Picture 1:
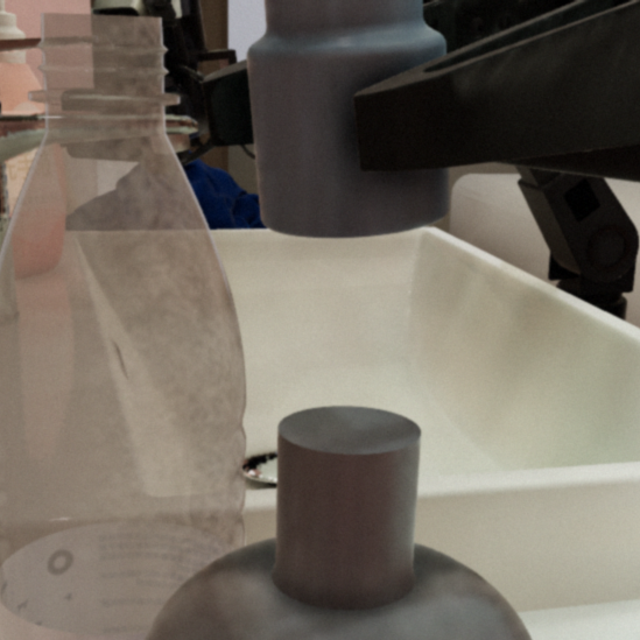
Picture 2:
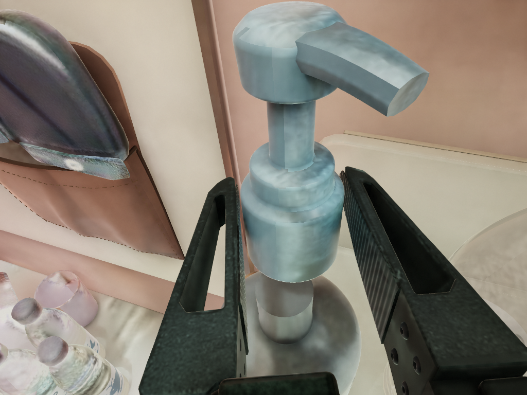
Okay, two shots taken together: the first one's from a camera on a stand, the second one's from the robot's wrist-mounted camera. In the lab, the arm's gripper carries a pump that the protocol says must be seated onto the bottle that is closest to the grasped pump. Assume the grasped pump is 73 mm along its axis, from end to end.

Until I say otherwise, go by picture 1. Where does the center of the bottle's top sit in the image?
(349, 428)
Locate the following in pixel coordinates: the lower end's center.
(355, 217)
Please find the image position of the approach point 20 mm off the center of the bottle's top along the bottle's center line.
(354, 309)
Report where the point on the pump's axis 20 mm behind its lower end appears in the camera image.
(348, 84)
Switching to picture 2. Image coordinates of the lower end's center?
(292, 246)
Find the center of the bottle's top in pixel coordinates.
(284, 289)
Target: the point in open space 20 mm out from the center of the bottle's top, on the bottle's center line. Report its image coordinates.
(282, 263)
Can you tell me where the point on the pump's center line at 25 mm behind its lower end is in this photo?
(291, 189)
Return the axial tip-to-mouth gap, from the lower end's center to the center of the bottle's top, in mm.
34
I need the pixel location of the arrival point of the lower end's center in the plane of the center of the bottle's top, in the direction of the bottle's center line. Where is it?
(292, 293)
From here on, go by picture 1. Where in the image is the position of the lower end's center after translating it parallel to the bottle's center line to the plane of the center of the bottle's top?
(347, 420)
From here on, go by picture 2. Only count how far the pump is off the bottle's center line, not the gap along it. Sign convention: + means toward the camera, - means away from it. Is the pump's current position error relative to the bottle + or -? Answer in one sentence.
The error is +.
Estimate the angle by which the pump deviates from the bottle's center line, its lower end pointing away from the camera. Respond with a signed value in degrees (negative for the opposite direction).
-6.3
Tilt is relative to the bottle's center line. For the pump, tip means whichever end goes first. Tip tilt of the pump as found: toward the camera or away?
As found, the tip is tilted 6.3° toward the camera.
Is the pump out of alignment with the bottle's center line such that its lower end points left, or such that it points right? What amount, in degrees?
0.3 deg left
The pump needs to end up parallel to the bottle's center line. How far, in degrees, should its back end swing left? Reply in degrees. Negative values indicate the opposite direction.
0.3
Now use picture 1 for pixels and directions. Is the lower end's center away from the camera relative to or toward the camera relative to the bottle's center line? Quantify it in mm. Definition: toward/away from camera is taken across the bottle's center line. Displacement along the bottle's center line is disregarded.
4 mm away
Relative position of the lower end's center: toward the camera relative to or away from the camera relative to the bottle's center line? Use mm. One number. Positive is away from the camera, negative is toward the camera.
4
